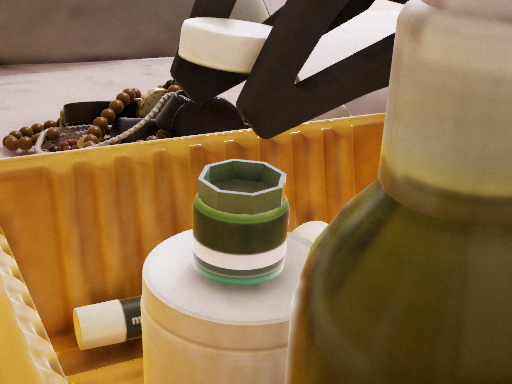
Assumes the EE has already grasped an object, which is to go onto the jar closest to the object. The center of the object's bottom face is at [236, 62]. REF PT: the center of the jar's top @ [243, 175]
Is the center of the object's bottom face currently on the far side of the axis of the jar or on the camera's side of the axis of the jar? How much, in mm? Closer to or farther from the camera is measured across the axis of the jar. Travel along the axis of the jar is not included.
0.2 mm to the far side

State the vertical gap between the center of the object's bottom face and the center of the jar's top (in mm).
34.2

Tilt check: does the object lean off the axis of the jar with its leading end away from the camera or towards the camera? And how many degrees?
4 degrees towards

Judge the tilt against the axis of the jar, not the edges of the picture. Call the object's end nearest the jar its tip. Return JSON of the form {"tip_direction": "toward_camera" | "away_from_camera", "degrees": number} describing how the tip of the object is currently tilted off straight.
{"tip_direction": "toward_camera", "degrees": 4}

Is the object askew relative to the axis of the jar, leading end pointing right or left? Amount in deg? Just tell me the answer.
5 degrees left

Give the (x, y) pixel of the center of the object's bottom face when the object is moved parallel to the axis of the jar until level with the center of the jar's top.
[232, 175]

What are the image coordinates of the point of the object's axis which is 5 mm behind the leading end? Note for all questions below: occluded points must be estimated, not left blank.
[238, 44]

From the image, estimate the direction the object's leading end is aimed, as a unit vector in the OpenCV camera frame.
[-0.13, 0.93, 0.36]

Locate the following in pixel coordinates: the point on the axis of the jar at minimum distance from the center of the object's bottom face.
[246, 62]
